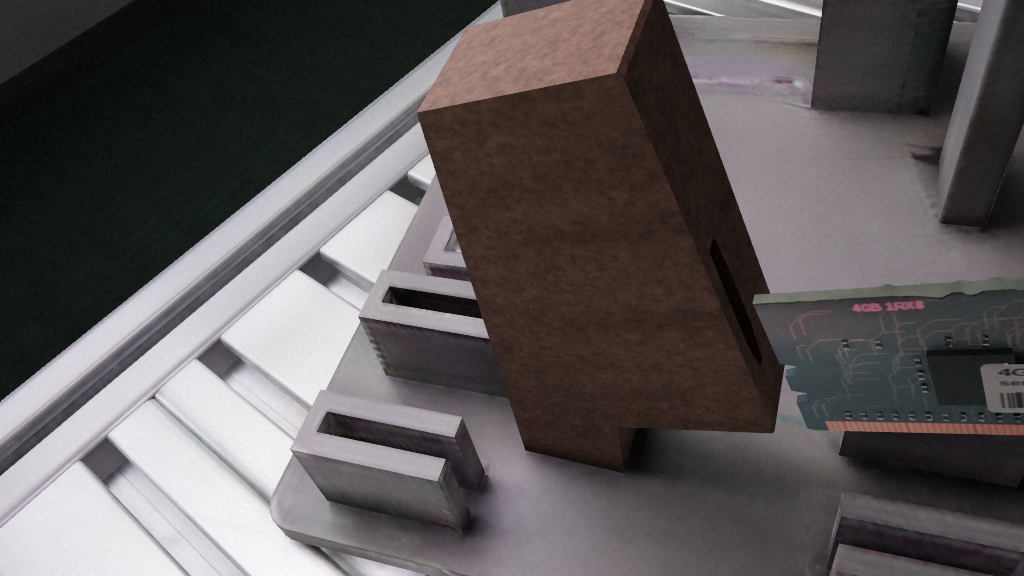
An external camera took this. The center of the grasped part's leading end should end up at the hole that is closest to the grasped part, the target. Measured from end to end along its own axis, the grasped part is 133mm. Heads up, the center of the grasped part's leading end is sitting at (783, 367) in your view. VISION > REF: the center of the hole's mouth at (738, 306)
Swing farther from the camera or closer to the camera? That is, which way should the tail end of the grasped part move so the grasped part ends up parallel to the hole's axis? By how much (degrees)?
Farther, 1.1°
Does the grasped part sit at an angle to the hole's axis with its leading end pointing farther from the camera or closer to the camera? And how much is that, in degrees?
Farther, 1.1°
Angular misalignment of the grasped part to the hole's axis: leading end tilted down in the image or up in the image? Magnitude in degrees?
Down, 1.1°
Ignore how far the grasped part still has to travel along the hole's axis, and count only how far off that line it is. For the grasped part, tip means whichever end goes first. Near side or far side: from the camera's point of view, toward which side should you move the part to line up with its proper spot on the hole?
Far side
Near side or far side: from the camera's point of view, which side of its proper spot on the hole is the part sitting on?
Near side
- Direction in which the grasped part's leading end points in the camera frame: [-0.84, 0.07, 0.54]
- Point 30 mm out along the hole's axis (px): (936, 299)
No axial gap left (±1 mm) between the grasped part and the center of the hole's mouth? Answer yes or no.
No
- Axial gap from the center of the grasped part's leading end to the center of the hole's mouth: 12 mm
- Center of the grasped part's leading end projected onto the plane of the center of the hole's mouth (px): (702, 367)
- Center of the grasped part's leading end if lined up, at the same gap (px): (810, 304)
